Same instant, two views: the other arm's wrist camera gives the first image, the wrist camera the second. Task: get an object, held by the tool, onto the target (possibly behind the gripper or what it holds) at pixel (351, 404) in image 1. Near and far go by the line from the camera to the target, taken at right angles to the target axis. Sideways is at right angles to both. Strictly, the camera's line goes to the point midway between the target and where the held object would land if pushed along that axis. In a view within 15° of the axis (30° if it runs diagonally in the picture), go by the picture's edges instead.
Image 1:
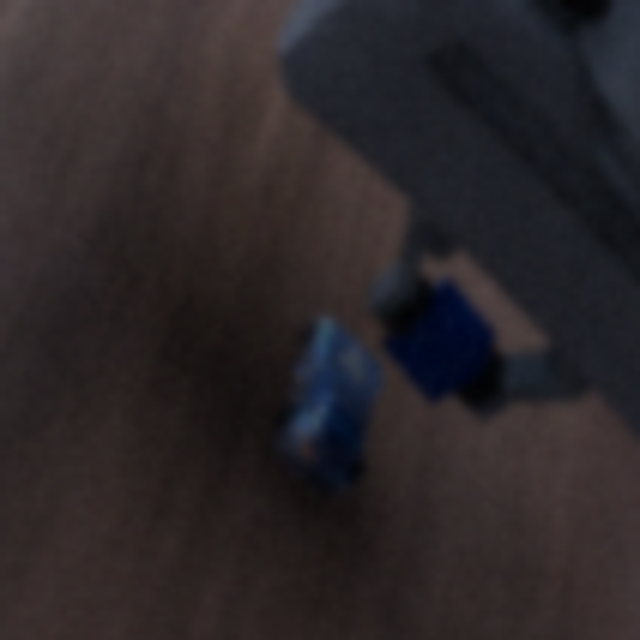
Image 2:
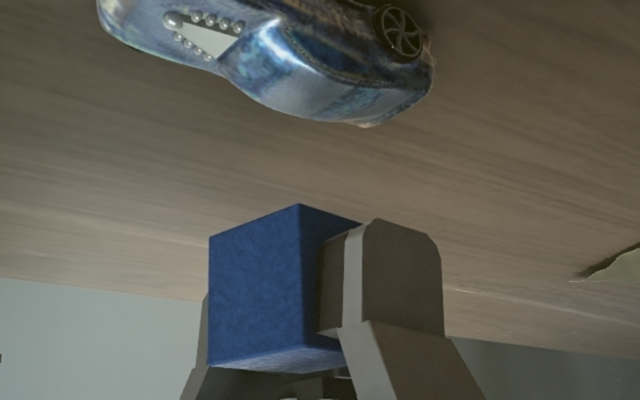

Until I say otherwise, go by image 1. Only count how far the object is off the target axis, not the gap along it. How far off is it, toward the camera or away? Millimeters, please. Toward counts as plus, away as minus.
-5.5 mm

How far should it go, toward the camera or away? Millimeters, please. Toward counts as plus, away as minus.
+5.5 mm

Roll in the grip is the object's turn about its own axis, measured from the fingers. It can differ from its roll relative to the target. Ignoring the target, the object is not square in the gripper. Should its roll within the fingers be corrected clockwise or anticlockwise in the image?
Anticlockwise

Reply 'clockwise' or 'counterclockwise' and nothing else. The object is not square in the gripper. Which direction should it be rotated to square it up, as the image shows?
counterclockwise

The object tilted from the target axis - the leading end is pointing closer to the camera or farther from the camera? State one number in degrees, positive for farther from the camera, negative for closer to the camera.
1
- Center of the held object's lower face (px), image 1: (416, 357)
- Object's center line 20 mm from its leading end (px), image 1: (454, 330)
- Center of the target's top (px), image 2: (310, 100)
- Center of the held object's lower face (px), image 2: (298, 233)
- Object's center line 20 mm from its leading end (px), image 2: (301, 335)
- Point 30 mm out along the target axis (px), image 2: (314, 230)
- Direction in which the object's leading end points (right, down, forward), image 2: [-0.05, -0.93, 0.35]
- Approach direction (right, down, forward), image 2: [-0.03, -0.93, 0.37]
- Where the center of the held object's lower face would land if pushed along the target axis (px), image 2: (295, 90)
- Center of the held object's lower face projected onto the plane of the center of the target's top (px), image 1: (357, 398)

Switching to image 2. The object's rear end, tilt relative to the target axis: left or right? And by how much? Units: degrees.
Right, 1 degree
